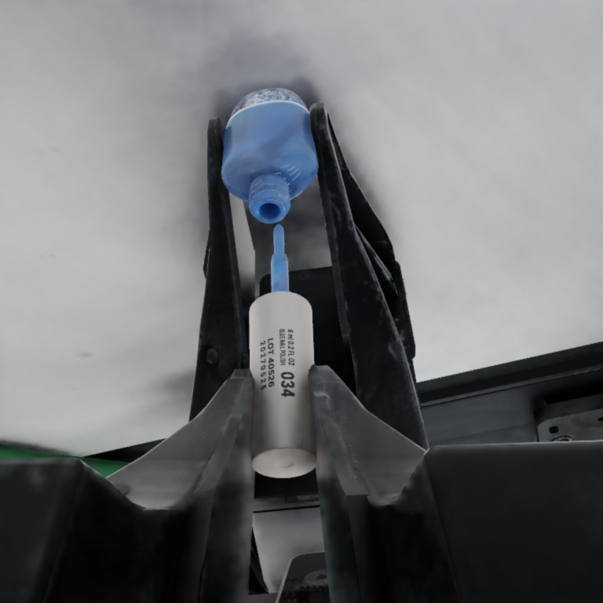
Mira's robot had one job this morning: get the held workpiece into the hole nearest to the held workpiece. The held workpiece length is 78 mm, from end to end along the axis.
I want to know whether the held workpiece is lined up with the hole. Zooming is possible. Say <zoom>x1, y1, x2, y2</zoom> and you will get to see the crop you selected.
<zoom>200, 170, 330, 300</zoom>
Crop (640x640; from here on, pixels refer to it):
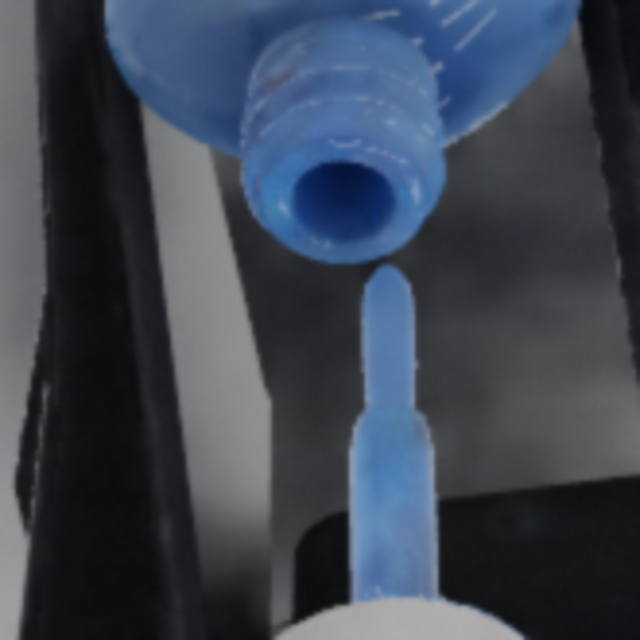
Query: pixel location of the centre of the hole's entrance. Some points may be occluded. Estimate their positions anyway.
(343, 202)
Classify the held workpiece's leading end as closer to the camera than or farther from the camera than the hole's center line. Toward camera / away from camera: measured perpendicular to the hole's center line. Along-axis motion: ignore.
farther
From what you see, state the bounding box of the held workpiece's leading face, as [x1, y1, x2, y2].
[365, 256, 409, 290]
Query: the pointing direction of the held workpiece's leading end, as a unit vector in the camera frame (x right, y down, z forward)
[-0.04, -0.75, 0.66]
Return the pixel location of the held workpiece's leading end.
(387, 273)
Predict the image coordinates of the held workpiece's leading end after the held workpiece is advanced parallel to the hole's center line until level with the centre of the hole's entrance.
(385, 225)
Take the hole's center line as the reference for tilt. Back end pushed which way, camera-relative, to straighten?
Away from the camera.
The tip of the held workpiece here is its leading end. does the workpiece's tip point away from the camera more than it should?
yes
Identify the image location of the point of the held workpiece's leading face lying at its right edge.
(410, 273)
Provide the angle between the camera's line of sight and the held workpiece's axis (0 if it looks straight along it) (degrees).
42°
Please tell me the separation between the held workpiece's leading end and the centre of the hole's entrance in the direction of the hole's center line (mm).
4.4 mm
